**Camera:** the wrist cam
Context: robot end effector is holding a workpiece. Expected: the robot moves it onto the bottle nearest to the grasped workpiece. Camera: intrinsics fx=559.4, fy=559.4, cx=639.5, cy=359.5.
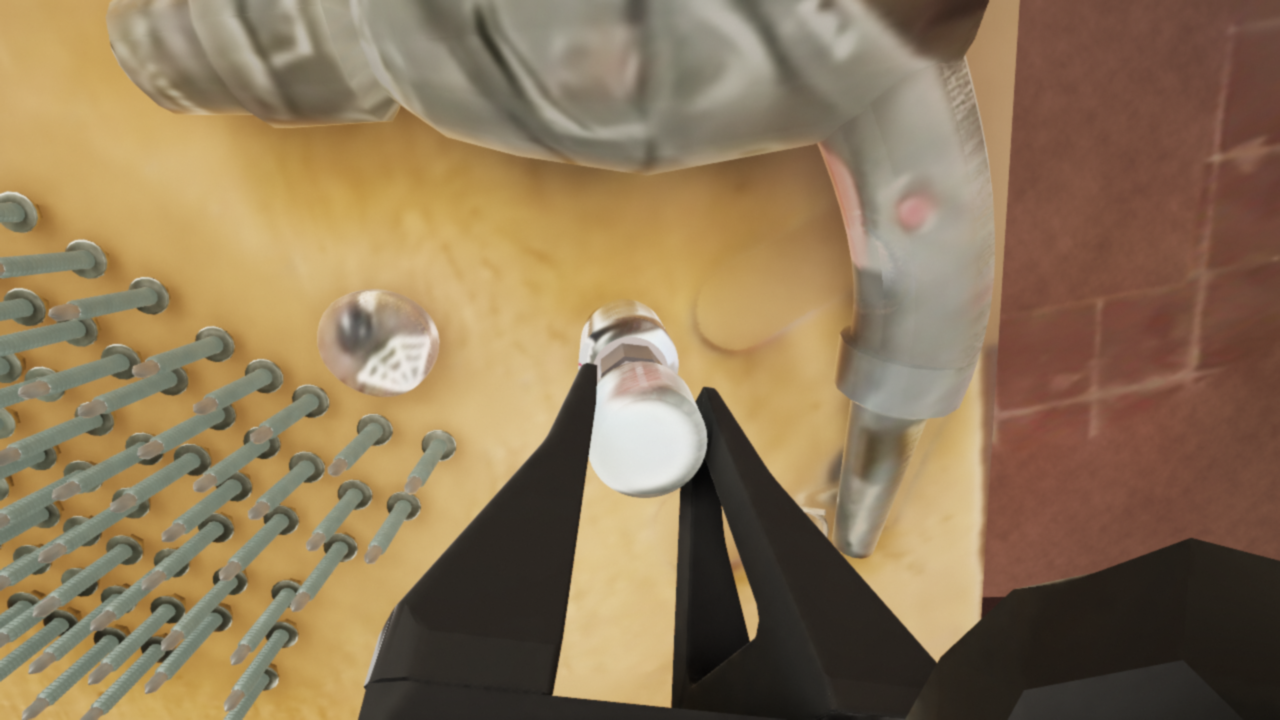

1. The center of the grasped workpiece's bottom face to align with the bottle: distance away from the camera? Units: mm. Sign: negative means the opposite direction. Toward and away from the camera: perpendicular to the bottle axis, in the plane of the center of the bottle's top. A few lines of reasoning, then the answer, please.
Leading end at (640, 413), bottle at (634, 391)
Gap along the axis ≈ 26.2 mm
Pushed straight on, it lands at (633, 381)
Its miss has a component of 9.0 px towards the camera
Scale that way ≈ 3.25 px/mm
Offset = 9.0 / 3.25 = 2.8 mm
Answer: 2.8
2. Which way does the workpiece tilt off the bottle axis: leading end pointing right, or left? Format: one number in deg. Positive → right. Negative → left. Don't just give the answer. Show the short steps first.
Leading end at (640, 413)
20 mm back along its center line: (648, 446)
If it were straight, that would be at (647, 447)
The difference has a component of 0.7 px right
At about 4.7 px/mm, that's 0.7 / 4.7 = 0.1 mm
Its back end leans asin(0.1 / 20) = 0° that way
Answer: 0
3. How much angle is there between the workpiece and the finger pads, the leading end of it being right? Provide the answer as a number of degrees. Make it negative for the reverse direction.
1
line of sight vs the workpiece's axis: 21 degrees
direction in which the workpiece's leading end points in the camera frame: [-0.08, -0.26, 0.96]
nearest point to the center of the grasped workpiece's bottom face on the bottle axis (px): (641, 424)
